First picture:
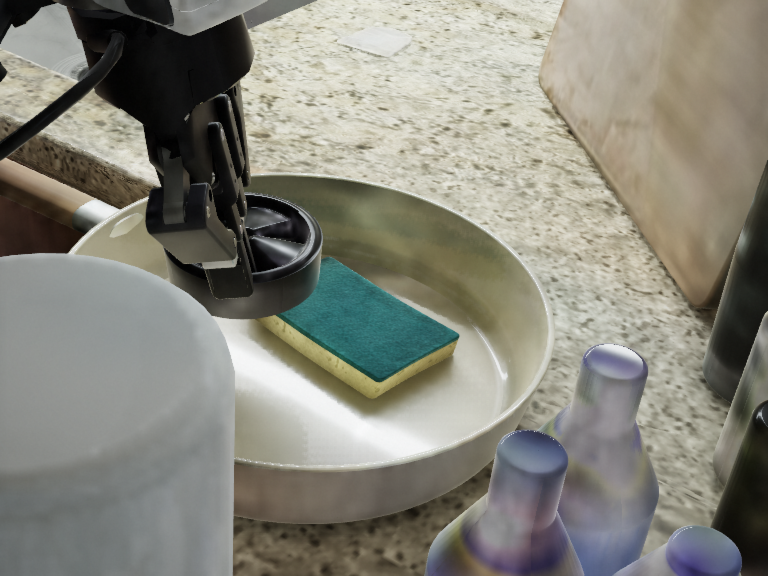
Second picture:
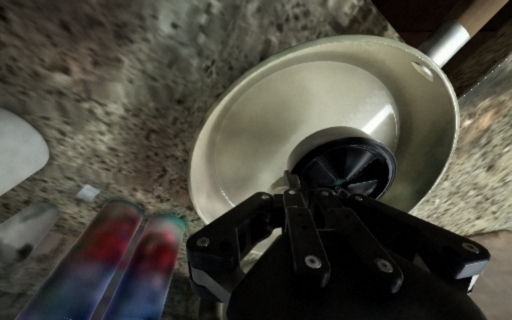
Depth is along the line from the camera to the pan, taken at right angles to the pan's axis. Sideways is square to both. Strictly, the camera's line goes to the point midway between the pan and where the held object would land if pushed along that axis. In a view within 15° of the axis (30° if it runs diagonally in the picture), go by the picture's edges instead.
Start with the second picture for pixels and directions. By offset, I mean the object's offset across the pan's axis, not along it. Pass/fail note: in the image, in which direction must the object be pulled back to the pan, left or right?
Left
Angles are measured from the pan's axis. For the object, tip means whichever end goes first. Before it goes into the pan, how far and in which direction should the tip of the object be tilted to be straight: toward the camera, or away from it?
2.3° toward the camera
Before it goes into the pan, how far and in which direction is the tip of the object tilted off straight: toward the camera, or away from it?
2.3° away from the camera
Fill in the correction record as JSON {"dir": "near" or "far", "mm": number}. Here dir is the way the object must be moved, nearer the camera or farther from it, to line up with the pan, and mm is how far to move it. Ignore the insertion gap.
{"dir": "far", "mm": 29.8}
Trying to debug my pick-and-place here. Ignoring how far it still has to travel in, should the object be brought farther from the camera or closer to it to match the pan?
Farther
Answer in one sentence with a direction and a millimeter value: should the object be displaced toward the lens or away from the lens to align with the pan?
It should be displaced 29.8 mm away from the lens.
